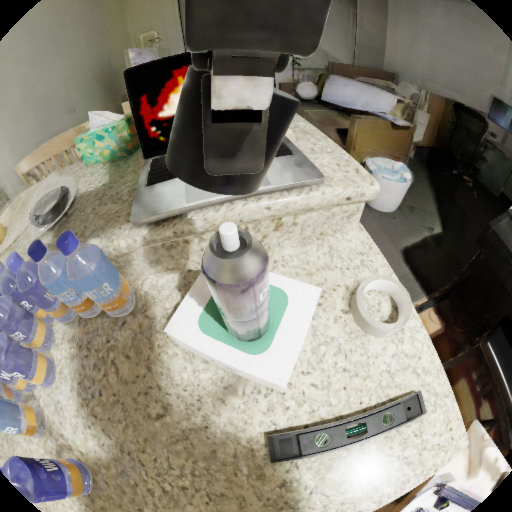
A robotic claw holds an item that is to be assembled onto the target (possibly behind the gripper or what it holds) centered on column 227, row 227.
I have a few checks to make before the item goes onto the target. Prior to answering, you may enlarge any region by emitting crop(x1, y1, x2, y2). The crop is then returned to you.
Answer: crop(150, 80, 320, 250)
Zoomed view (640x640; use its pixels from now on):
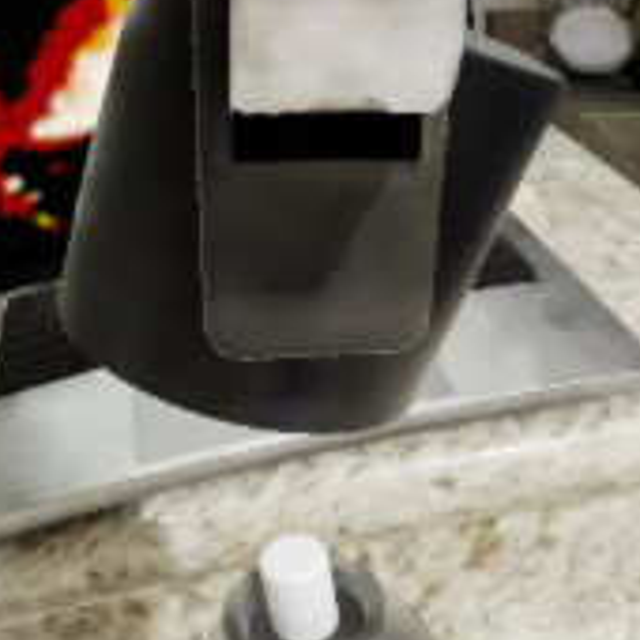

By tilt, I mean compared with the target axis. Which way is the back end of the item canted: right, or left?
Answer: It's canted right.

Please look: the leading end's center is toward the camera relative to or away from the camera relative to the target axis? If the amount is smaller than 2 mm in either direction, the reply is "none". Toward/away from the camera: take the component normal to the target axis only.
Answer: none

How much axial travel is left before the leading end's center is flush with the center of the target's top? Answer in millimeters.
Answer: 44.4 mm

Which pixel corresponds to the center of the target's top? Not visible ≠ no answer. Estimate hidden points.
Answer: (291, 554)

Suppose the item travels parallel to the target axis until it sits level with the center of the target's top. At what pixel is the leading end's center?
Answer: (291, 556)

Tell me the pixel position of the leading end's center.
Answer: (245, 326)

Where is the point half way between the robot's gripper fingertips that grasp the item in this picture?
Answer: (291, 259)

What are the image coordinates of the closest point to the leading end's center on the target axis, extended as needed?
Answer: (246, 324)

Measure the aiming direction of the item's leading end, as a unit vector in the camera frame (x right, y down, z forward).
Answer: [-0.36, 0.65, 0.67]
